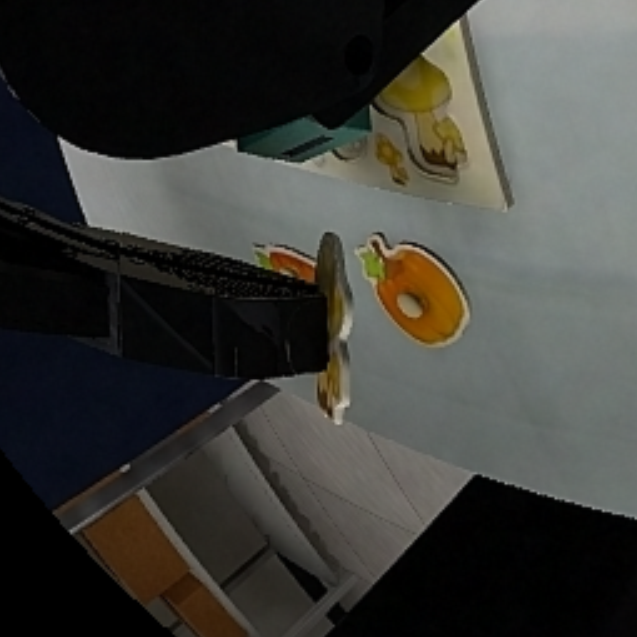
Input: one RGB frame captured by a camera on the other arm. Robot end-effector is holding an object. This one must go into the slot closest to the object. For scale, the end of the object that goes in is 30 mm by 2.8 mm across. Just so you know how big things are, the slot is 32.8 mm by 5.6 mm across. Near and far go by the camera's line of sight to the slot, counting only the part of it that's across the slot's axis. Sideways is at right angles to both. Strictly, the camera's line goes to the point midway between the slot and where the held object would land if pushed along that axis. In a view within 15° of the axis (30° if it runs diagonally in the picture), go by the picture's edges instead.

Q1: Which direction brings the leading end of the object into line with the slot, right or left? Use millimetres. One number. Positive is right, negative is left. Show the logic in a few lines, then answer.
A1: Leading end at (328, 233), slot at (306, 146)
Gap along the axis ≈ 28.4 mm
Pushed straight in, it lands at (319, 155)
Its miss has a component of 11.6 px right
Scale that way ≈ 2.67 px/mm
Offset = 11.6 / 2.67 = 4.3 mm
=> -4.3
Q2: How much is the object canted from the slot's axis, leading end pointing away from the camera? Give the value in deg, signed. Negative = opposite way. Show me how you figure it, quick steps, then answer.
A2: If it were straight, the object would be seen about 81° from end-on
It's seen about 69° from end-on
Its tail end leans 81 - 69 = 12° towards the camera, so its leading end points away from the camera
=> 12
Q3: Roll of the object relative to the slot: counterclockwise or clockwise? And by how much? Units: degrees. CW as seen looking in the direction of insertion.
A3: counterclockwise, 12°
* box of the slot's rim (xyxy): [280, 135, 335, 156]
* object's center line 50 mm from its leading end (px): (333, 371)
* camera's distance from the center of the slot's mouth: 30.8 cm
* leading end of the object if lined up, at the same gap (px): (315, 228)
